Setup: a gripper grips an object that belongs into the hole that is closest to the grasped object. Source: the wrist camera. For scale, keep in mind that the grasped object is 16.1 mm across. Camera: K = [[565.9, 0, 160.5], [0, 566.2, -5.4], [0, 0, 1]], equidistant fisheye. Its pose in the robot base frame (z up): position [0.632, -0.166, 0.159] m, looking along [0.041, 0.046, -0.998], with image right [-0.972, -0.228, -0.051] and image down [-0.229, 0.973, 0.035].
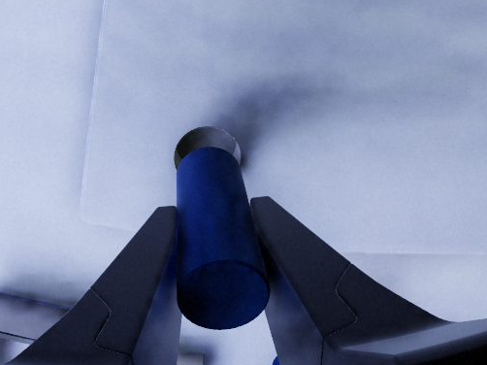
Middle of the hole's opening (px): x=207, y=158
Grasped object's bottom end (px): x=208, y=175
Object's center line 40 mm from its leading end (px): x=220, y=268
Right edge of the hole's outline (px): x=240, y=154
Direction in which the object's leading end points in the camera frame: [0.02, -0.14, 0.99]
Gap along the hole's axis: 4.4 mm
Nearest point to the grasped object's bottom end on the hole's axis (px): x=207, y=163
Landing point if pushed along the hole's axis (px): x=208, y=169
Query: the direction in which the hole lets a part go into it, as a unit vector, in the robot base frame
[0.00, 0.00, -1.00]
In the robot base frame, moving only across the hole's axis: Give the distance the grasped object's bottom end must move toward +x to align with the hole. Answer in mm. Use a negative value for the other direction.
0.9
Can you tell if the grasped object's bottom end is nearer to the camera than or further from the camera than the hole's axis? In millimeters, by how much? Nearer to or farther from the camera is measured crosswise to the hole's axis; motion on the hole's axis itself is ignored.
Further, 3.1 mm
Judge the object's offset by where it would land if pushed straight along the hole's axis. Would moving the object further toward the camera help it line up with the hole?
Yes
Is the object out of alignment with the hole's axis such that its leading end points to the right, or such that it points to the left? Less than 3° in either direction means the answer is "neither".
neither
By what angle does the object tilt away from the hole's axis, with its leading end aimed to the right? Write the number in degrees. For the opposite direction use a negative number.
-1
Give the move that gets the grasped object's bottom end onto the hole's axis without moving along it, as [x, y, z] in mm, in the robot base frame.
[0.9, -3.0, 0.0]
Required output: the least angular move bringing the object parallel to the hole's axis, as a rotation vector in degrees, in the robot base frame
[6, 3, 0]
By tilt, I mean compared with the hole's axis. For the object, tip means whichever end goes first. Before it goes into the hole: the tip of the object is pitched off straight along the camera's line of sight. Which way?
Toward the lens
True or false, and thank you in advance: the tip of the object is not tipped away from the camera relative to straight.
True
